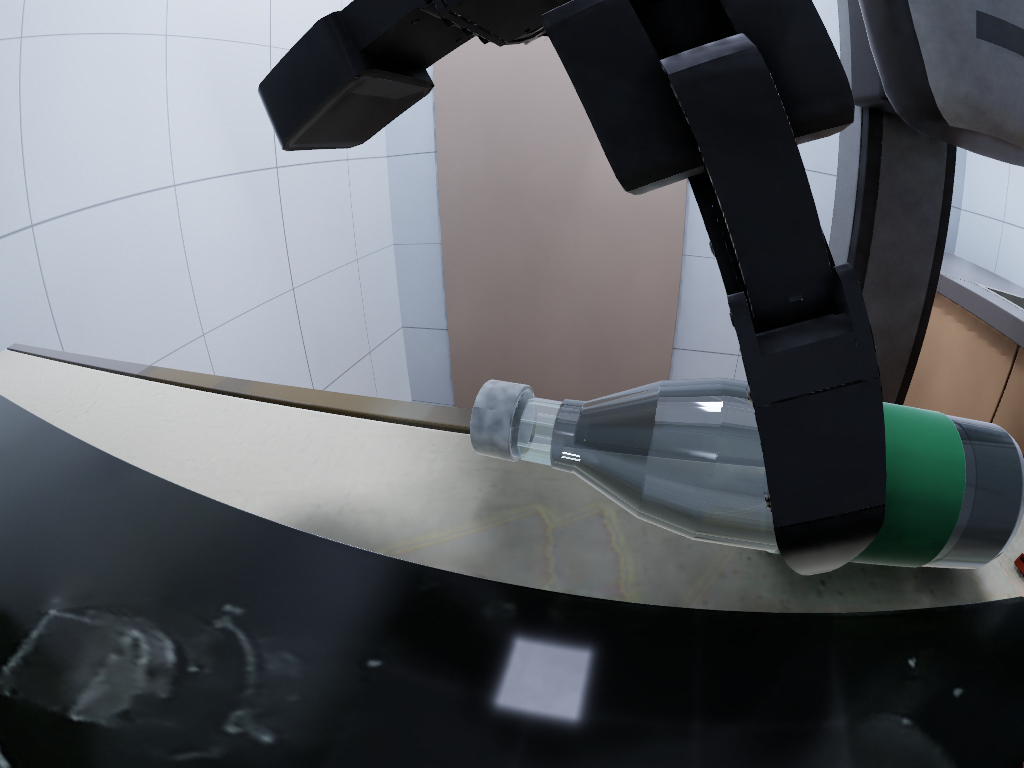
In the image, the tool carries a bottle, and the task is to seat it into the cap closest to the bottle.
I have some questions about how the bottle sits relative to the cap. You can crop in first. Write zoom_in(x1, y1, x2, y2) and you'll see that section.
zoom_in(400, 260, 740, 600)
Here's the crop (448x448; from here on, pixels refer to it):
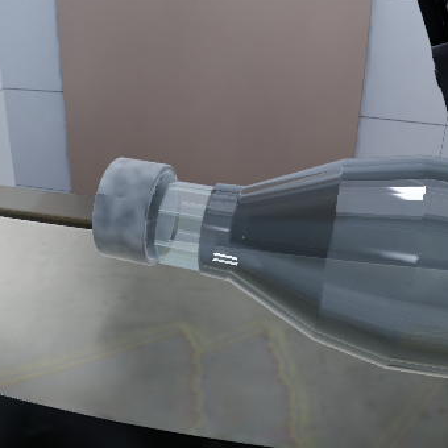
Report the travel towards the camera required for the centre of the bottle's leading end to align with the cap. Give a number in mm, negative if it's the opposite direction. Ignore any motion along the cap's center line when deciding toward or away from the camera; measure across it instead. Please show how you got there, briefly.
Leading end at (169, 221), cap at (161, 215)
Gap along the axis ≈ 2.8 mm
Pushed straight in, it lands at (159, 219)
Its miss has a component of 1.6 px closer to the camera
Scale that way ≈ 1.07 px/mm
Offset = 1.6 / 1.07 = 1.5 mm
Answer: -1.5
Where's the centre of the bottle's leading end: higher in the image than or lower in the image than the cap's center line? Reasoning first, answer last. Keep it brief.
Leading end at (169, 221), cap at (161, 215)
Gap along the axis ≈ 2.8 mm
Pushed straight in, it lands at (159, 219)
Its miss has a component of 4.3 px down in the image
Scale that way ≈ 3.57 px/mm
Offset = 4.3 / 3.57 = 1.2 mm
Answer: Lower
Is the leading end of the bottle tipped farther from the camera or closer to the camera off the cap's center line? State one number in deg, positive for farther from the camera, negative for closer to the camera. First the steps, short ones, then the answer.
If it were straight, the bottle would be seen about 73° from end-on
It's seen about 74° from end-on
Its tail end leans 74 - 73 = 1° farther from the camera, so its leading end points closer to the camera
Answer: -1
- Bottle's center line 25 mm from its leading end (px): (257, 237)
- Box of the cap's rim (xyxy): [145, 171, 176, 259]
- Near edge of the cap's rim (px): (147, 213)
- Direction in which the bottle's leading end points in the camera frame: [-0.93, -0.14, 0.33]
